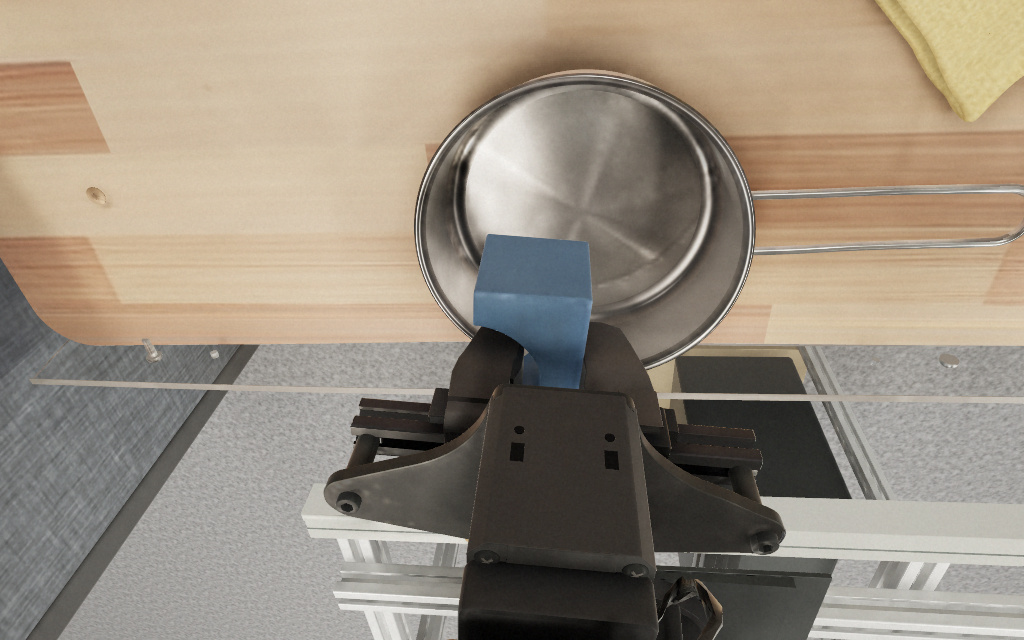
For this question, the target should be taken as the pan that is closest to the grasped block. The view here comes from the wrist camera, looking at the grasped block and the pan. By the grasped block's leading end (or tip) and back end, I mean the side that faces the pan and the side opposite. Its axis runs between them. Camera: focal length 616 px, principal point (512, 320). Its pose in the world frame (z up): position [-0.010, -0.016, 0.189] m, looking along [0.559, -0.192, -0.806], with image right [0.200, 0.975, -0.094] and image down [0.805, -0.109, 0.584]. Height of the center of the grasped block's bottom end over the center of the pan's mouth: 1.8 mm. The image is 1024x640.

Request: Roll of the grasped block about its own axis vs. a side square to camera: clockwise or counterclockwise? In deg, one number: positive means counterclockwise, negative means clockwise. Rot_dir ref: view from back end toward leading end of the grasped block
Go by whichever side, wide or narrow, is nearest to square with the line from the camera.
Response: 0

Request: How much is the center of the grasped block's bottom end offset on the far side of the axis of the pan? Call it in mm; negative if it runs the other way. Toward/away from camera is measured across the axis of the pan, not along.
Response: 26

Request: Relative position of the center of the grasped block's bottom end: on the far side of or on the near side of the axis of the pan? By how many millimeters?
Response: 26 mm to the far side

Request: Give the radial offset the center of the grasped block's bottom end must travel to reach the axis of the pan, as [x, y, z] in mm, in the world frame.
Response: [-22.3, 18.8, 0.0]

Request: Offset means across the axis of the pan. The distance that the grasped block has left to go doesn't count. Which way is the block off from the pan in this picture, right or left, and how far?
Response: Left, 13 mm

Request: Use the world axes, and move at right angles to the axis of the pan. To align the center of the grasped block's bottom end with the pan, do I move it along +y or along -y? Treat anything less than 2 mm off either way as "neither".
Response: +y

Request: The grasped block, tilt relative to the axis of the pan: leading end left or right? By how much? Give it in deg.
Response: 1° left

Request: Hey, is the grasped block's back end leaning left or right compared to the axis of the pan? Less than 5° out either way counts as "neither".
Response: neither

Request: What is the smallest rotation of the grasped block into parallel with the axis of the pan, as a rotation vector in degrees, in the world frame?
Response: [1, -1, 0]
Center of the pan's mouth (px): (580, 249)
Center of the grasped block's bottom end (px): (530, 321)
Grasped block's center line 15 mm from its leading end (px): (528, 351)
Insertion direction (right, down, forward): [0.09, -0.58, 0.81]
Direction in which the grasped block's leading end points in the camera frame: [0.07, -0.60, 0.80]
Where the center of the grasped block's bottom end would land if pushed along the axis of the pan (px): (531, 318)
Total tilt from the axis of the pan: 1°
